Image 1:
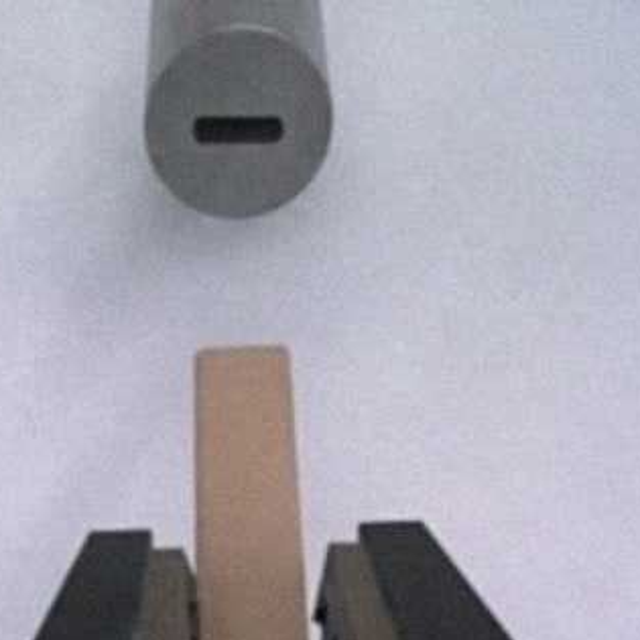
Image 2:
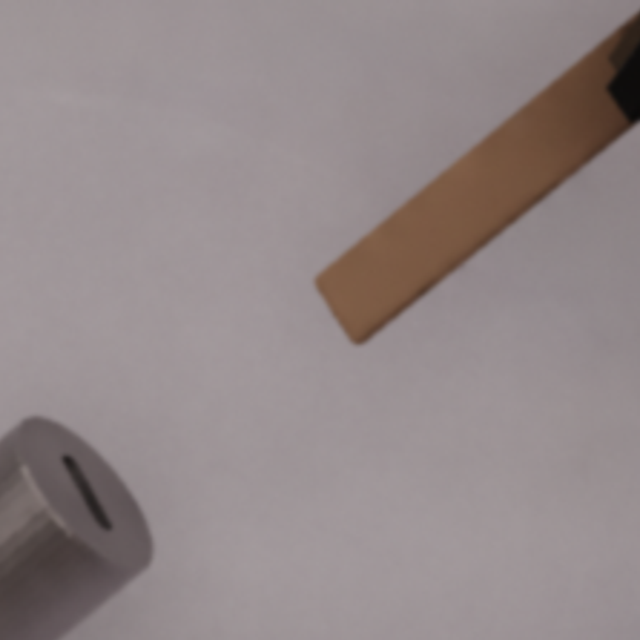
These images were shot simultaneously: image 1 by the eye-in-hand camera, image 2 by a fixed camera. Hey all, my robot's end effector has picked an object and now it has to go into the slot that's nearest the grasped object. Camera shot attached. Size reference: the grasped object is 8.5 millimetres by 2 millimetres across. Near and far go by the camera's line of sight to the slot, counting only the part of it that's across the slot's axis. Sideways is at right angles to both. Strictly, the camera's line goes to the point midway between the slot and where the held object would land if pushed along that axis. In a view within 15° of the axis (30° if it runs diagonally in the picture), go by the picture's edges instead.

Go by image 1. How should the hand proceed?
Tilt the object's tail end 3° toward the camera, pivoting on its leading end. Twist it 2° clockwise, as seen from its tail end. Move the object 4.9 mm toward the camera. Then slide it straight in.
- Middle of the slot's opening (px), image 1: [238, 130]
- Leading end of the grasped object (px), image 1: [241, 351]
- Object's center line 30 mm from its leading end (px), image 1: [251, 608]
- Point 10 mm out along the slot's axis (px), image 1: [239, 182]
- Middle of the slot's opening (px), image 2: [86, 492]
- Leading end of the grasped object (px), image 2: [333, 314]
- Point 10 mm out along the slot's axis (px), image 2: [160, 430]
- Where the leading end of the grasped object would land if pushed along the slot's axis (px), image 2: [113, 499]
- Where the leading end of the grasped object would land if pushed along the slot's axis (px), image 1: [237, 178]
